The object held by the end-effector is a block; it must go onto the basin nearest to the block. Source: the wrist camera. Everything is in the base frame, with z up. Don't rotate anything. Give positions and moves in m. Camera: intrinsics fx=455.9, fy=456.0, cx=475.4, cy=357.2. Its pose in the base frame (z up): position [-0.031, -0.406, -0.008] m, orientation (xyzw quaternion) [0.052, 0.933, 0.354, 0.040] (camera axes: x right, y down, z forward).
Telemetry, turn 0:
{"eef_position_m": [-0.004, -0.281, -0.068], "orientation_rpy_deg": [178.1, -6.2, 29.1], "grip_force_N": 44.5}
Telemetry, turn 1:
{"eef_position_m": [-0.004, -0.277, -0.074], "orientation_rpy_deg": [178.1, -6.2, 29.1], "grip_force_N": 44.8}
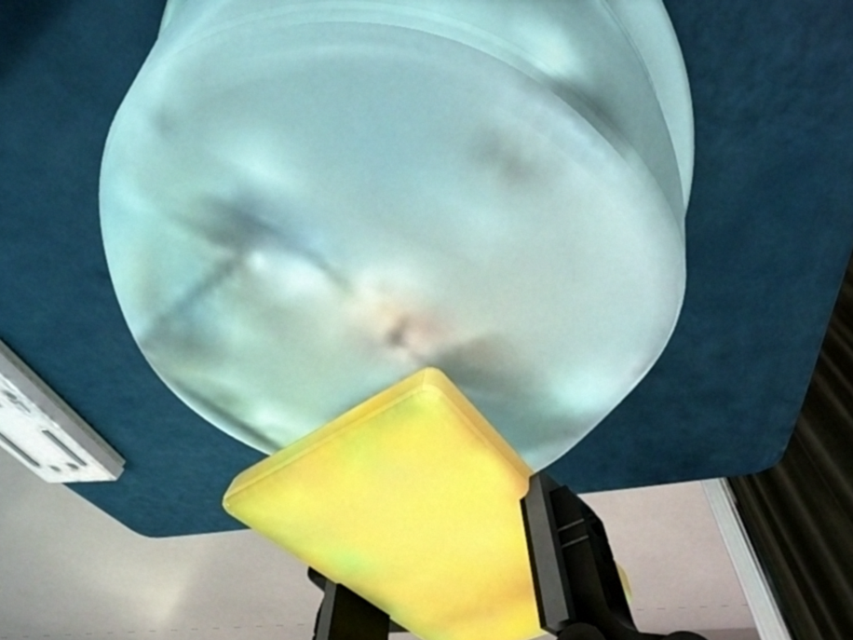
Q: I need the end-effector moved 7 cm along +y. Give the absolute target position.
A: [-0.004, -0.207, -0.074]
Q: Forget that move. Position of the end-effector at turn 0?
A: [-0.004, -0.281, -0.068]
